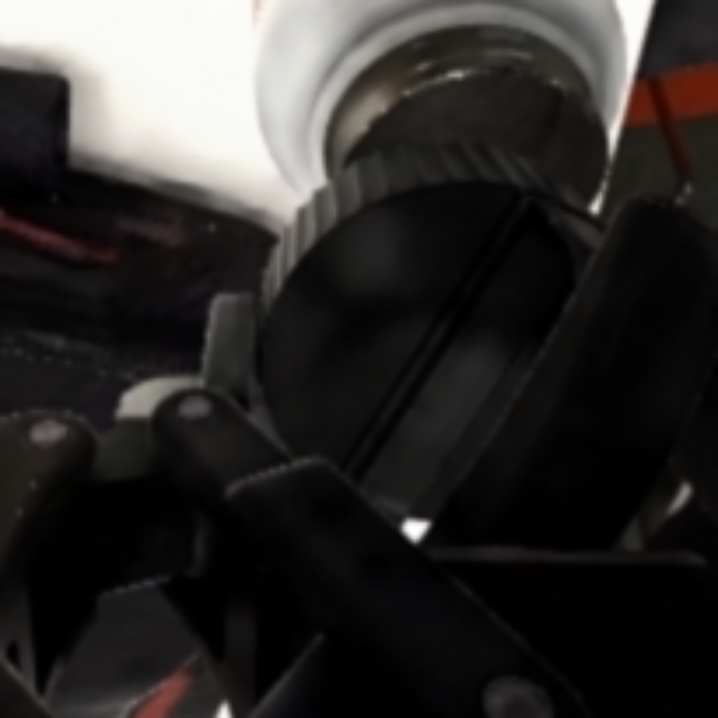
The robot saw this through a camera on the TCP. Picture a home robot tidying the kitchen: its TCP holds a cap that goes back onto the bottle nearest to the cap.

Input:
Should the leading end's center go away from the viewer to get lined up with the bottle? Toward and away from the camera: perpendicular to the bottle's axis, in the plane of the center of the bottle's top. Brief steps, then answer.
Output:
Leading end at (435, 301), bottle at (472, 184)
Gap along the axis ≈ 22.6 mm
Pushed straight on, it lands at (416, 226)
Its miss has a component of 24.6 px away from the viewer
Scale that way ≈ 3.49 px/mm
Offset = 24.6 / 3.49 = 7.0 mm
Final answer: No
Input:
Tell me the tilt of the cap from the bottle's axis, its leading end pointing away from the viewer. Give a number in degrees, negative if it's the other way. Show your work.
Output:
If it were straight, the cap would be seen about 48° from end-on
It's seen about 31° from end-on
Its tail end leans 48 - 31 = 17° toward the viewer, so its leading end points away from the viewer
Final answer: +17
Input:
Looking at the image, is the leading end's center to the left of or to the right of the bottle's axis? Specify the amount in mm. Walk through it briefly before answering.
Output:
Leading end at (435, 301), bottle at (472, 184)
Gap along the axis ≈ 22.6 mm
Pushed straight on, it lands at (416, 226)
Its miss has a component of 66.4 px to the left
Scale that way ≈ 4.72 px/mm
Offset = 66.4 / 4.72 = 14.1 mm
Final answer: 14.1 mm left
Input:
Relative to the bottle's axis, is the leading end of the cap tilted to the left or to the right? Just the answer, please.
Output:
Left
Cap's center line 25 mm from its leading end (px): (460, 373)
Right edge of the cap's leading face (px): (605, 250)
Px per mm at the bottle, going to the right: 4.8
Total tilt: 17 degrees
